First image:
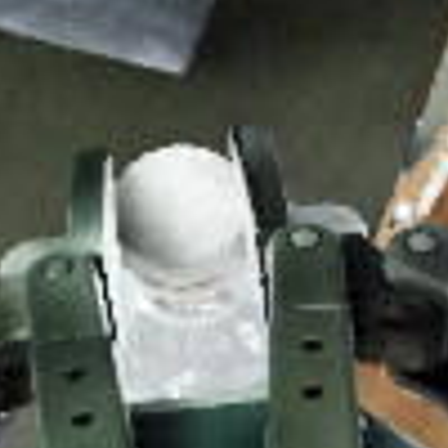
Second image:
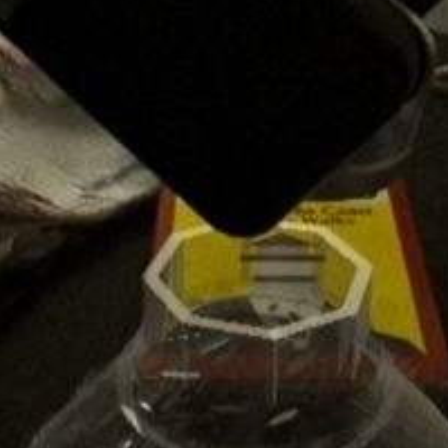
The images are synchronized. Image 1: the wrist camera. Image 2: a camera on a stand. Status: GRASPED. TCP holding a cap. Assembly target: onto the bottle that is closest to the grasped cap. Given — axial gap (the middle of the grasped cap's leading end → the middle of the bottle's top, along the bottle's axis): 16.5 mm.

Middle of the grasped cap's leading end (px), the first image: (183, 232)
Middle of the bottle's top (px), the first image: (187, 250)
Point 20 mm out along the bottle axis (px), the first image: (184, 226)
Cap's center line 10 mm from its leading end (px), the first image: (179, 208)
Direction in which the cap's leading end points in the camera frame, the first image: [0.08, 0.44, 0.90]
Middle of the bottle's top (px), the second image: (258, 271)
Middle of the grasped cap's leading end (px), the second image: (260, 119)
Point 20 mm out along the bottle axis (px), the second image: (262, 87)
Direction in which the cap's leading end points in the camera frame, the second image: [-0.22, 0.85, 0.47]
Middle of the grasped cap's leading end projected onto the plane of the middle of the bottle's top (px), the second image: (257, 269)
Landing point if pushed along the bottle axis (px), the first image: (186, 251)
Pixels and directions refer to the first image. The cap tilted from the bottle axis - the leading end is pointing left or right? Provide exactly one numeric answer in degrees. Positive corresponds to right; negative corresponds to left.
2
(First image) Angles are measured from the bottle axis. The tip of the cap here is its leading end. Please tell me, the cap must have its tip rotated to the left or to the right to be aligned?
To the left.
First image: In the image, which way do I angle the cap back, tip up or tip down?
Tip up
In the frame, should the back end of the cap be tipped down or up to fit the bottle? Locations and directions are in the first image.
down
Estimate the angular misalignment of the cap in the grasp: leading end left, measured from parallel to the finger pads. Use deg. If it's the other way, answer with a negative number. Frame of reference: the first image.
-1
